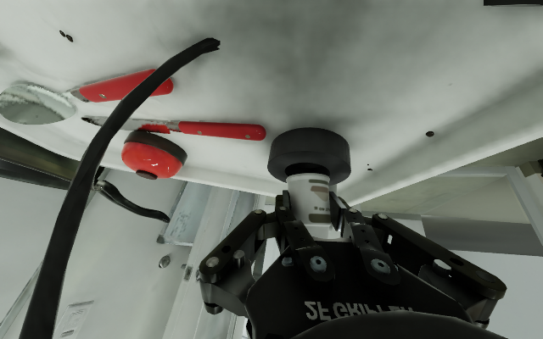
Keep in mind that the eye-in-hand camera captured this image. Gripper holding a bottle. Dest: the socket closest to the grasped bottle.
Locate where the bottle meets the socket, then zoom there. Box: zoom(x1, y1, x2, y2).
zoom(240, 150, 370, 280)
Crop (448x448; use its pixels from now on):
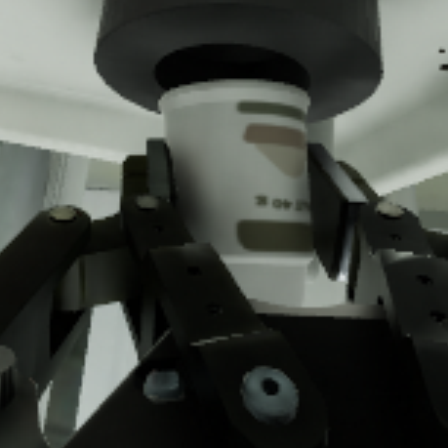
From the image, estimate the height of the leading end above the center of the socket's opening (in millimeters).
6.3
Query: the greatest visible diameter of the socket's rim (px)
156
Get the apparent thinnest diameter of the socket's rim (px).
66
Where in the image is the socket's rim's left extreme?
[153, 75]
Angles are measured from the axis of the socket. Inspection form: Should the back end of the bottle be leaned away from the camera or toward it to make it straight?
The back end should be leaned 9° toward the camera.
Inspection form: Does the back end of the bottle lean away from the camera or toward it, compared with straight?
The back end leans 9° away from the camera.
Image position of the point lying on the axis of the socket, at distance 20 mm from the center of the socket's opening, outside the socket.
[225, 142]
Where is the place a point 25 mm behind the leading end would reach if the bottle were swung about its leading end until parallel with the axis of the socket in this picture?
[227, 181]
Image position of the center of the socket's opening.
[229, 80]
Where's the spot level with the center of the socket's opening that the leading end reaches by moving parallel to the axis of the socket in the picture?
[233, 80]
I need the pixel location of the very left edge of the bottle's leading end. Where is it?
[159, 101]
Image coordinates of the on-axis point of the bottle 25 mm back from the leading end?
[235, 184]
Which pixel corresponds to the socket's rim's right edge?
[309, 85]
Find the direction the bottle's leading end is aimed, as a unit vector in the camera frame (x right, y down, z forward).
[0.03, -0.95, 0.30]
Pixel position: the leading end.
[232, 99]
